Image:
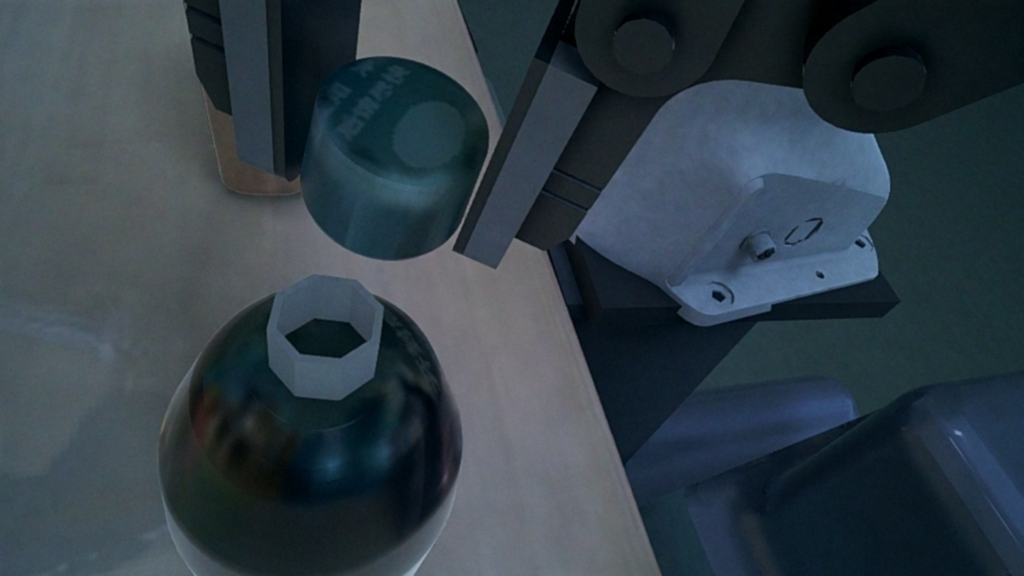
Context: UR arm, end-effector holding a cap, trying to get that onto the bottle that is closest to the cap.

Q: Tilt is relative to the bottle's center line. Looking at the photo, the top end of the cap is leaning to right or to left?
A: right
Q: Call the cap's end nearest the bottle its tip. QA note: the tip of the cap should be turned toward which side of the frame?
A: Right
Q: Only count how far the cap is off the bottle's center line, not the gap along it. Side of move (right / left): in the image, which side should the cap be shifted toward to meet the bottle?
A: Left
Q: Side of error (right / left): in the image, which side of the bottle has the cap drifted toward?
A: Right
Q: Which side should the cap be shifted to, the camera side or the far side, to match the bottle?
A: The camera side, 2.3 mm.
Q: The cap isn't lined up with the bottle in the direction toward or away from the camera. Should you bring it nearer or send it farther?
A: Nearer
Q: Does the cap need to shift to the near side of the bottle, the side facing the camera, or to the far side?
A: near
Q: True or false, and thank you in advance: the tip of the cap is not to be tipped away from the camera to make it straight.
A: True
